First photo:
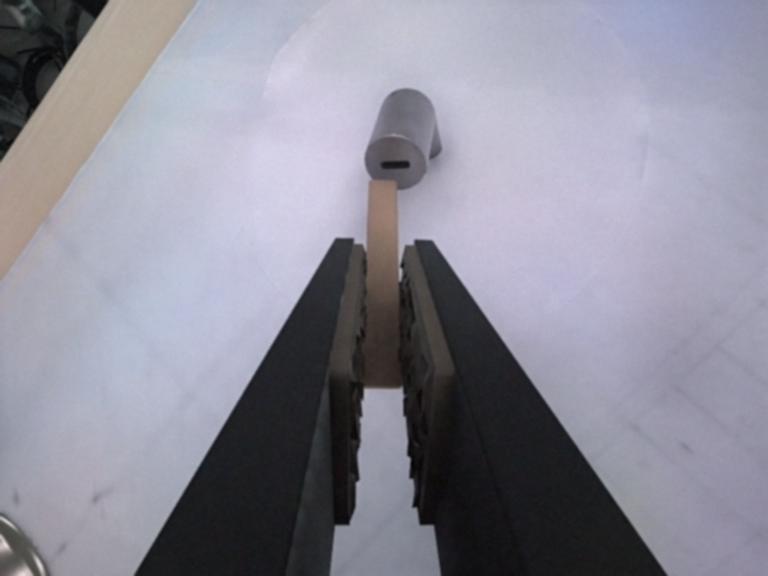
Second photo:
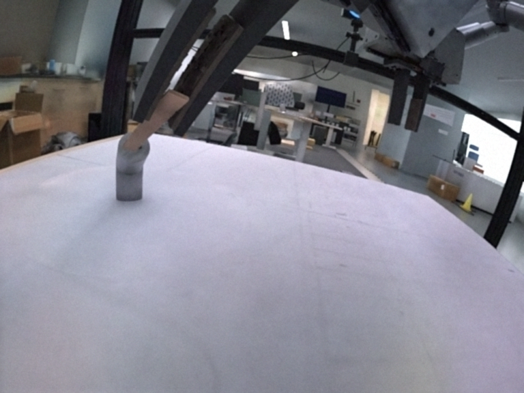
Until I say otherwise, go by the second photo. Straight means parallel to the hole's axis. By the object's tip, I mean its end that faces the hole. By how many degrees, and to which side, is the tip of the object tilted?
10° to the left

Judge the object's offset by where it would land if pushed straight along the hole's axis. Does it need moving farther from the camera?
Yes.

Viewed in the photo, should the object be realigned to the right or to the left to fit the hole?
Right

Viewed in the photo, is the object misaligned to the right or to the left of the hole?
Left

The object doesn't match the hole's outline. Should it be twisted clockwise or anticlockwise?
anticlockwise

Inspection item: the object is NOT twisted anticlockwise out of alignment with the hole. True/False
True
